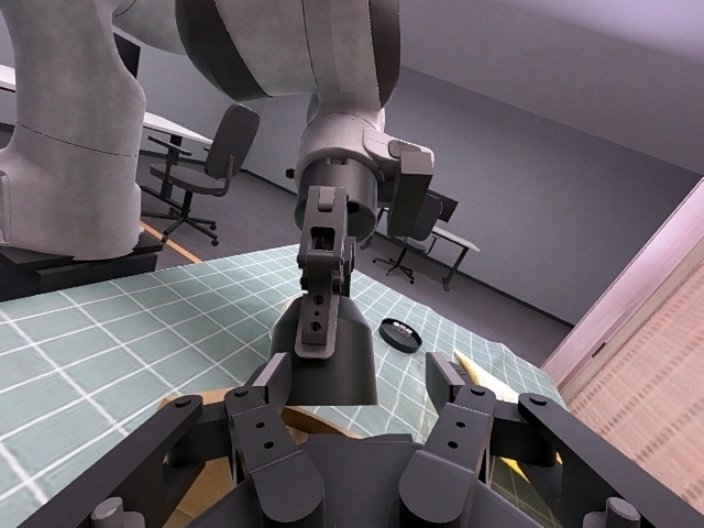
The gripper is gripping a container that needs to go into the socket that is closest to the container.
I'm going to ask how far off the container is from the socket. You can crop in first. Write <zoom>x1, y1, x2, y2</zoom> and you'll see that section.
<zoom>200, 288, 440, 528</zoom>
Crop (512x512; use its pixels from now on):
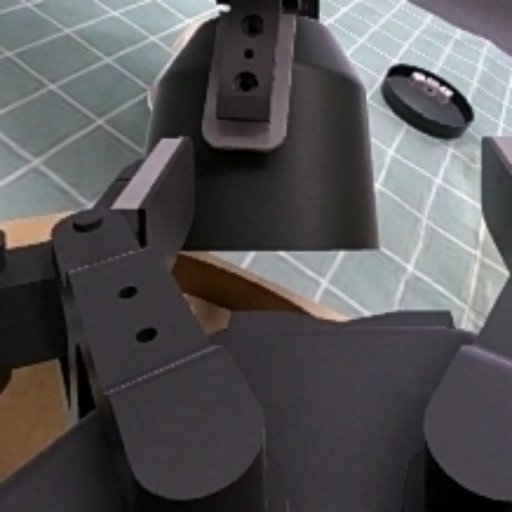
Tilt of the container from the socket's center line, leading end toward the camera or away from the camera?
toward
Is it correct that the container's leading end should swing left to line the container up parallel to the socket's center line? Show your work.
Leading end at (255, 249)
20 mm back along its center line: (258, 180)
If it were straight, that would be at (281, 184)
The difference has a component of 22.9 px left
At about 3.12 px/mm, that's 22.9 / 3.12 = 7.3 mm
Its tail end leans asin(7.3 / 20) = 21° that way, so its leading end points right
=> yes
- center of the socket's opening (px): (236, 303)
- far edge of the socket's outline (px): (246, 277)
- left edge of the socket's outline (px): (119, 249)
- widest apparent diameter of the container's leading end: 255 px
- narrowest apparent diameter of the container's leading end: 5 px
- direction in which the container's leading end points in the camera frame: [0.00, 0.89, -0.45]
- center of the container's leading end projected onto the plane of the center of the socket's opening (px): (234, 302)
